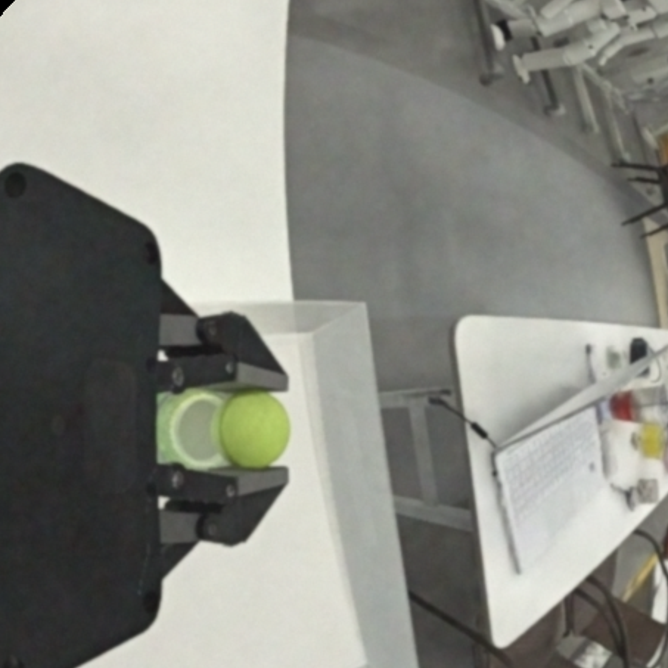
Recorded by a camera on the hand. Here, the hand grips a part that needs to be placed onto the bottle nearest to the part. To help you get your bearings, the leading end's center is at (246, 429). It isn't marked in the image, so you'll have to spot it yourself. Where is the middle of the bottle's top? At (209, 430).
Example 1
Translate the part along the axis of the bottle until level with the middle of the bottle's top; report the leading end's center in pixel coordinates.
(243, 429)
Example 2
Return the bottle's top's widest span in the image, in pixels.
66
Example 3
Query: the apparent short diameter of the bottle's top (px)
61
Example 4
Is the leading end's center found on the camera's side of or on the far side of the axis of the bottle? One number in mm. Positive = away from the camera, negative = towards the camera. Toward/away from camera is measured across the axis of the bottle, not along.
14.4
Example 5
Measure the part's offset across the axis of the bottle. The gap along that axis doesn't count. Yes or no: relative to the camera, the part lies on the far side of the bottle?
Yes
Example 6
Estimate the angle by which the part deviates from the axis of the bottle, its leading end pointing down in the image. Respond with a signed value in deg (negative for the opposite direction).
1
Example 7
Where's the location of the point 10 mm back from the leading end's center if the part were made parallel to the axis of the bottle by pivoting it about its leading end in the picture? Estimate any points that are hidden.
(254, 429)
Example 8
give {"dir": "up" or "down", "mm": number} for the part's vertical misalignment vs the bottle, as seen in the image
{"dir": "up", "mm": 1.0}
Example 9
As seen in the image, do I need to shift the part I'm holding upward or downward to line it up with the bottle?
downward
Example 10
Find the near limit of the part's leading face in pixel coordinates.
(210, 428)
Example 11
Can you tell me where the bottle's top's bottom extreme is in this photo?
(208, 464)
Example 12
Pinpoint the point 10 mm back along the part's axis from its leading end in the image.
(254, 429)
